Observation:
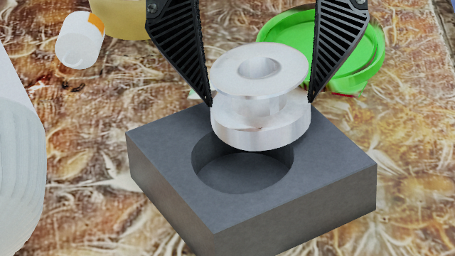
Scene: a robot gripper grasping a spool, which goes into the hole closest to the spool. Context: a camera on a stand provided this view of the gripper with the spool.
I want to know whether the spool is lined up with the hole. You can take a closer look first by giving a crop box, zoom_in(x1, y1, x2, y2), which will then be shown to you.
zoom_in(120, 10, 340, 230)
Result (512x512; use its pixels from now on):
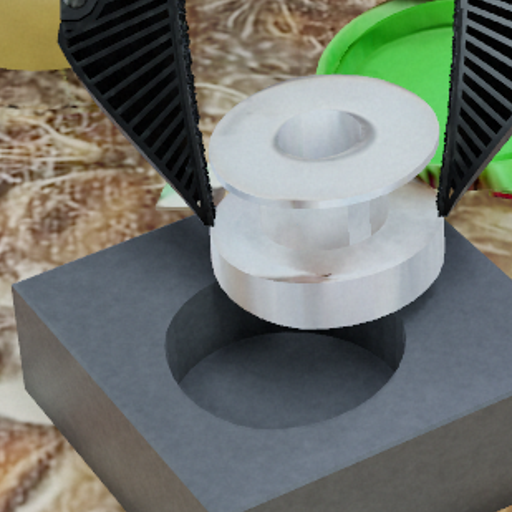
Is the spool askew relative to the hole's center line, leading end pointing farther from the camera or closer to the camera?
Closer
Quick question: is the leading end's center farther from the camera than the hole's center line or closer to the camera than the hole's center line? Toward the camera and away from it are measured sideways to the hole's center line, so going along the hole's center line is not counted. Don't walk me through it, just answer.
Farther
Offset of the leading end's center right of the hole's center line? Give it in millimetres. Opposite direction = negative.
10
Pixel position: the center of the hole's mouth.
(280, 344)
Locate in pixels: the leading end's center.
(323, 257)
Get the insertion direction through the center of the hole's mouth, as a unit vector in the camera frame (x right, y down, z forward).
[0.05, 0.79, 0.61]
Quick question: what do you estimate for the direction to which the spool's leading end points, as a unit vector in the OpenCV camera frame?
[0.05, 0.83, 0.55]
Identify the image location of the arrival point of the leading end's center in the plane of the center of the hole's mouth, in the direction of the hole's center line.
(324, 275)
